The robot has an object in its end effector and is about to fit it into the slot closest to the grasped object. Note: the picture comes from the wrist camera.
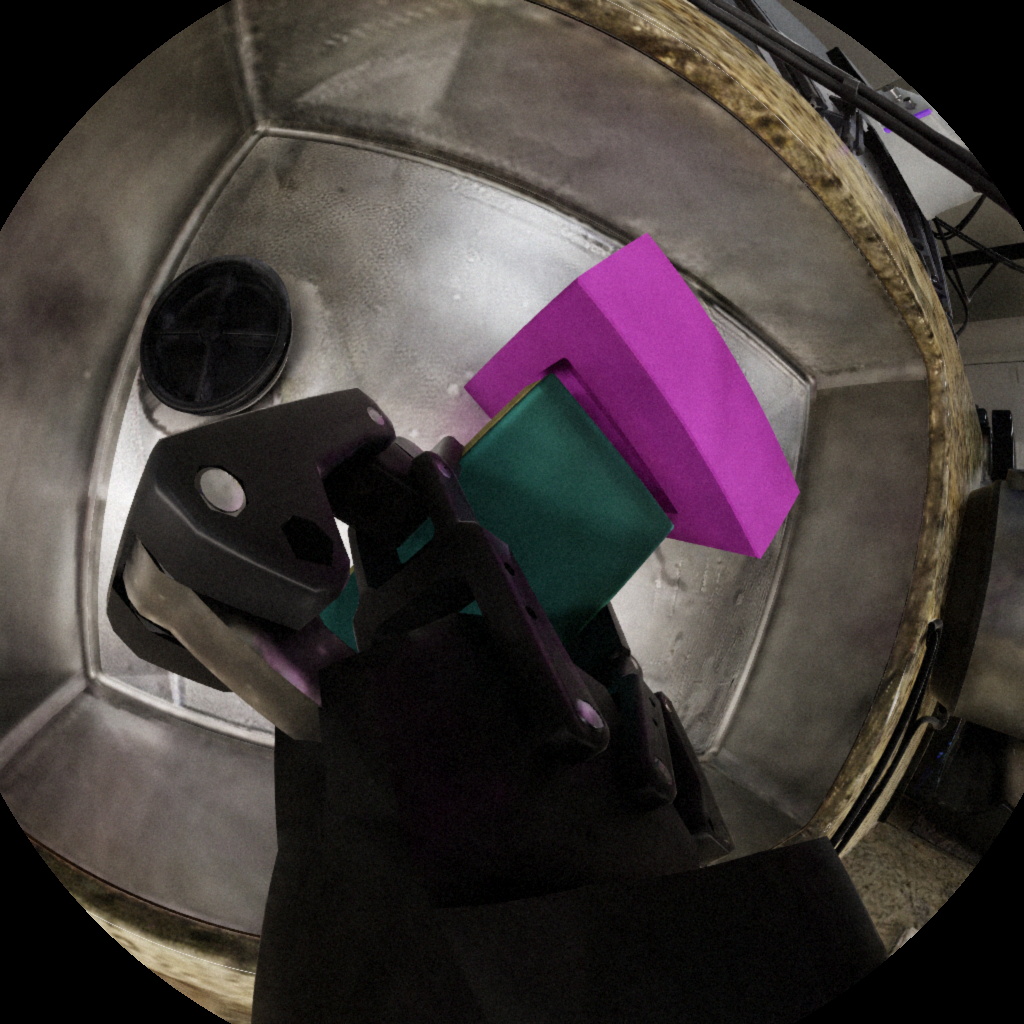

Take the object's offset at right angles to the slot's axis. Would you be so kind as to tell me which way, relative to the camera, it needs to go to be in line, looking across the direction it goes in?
Away from the camera
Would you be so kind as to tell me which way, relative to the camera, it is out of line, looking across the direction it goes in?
Toward the camera
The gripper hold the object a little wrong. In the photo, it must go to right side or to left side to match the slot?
Left side
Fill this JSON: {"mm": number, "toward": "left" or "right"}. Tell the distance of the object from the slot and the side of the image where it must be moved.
{"mm": 1.2, "toward": "left"}
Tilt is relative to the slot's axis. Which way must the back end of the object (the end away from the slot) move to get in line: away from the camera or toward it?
Toward it
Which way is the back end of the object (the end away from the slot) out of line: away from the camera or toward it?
Away from the camera
